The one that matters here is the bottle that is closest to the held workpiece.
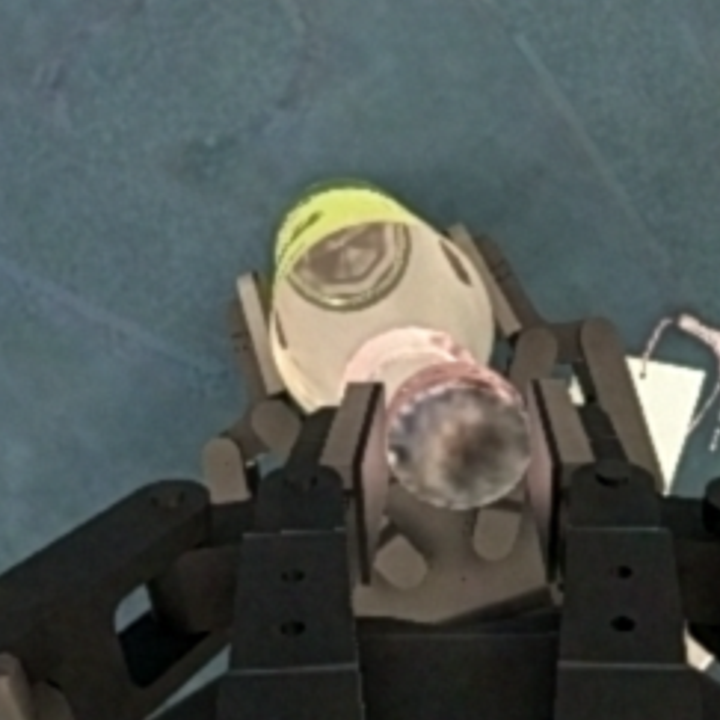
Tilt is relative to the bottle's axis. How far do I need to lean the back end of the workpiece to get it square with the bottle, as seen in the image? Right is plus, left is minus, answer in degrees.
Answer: 9.9°
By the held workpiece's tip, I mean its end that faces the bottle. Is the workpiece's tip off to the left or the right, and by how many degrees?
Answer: The right, 9.9°
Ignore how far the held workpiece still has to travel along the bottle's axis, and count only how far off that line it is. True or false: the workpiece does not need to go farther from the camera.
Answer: True
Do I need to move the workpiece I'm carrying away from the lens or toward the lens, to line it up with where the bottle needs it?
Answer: I need to move it toward the lens.
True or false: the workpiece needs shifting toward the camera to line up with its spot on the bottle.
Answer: True
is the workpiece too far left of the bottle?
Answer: no
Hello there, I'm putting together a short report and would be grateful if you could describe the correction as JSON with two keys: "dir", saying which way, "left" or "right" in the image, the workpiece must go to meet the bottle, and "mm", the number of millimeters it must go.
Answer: {"dir": "left", "mm": 5.9}
